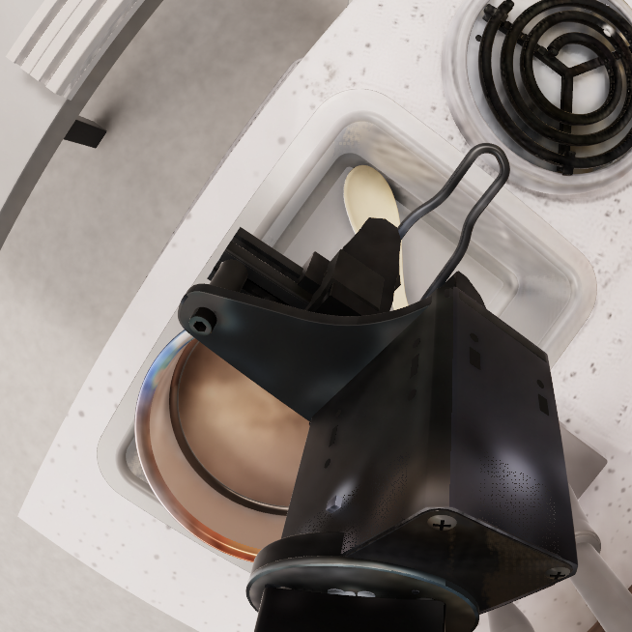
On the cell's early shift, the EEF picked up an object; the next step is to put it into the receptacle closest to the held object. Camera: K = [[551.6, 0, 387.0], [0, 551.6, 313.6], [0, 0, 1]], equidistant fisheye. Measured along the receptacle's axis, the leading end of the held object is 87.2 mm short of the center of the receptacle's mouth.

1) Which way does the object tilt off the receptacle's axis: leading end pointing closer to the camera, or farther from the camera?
Closer
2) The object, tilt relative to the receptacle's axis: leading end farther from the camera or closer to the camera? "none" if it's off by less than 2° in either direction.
Closer
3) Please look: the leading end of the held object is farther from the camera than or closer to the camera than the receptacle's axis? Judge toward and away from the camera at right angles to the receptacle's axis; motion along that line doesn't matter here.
Closer
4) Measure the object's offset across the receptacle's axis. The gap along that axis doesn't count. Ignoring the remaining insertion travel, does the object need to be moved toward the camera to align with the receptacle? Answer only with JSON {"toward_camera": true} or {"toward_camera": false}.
{"toward_camera": false}
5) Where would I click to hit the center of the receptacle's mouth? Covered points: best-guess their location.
(343, 383)
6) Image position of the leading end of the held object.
(287, 413)
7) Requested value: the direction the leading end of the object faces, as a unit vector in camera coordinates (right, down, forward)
[-0.09, -0.26, 0.96]
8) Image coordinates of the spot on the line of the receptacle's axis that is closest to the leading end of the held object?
(353, 452)
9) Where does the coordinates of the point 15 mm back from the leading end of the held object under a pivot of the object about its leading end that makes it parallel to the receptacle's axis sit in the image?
(285, 428)
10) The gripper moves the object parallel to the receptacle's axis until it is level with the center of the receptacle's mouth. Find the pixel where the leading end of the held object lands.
(296, 354)
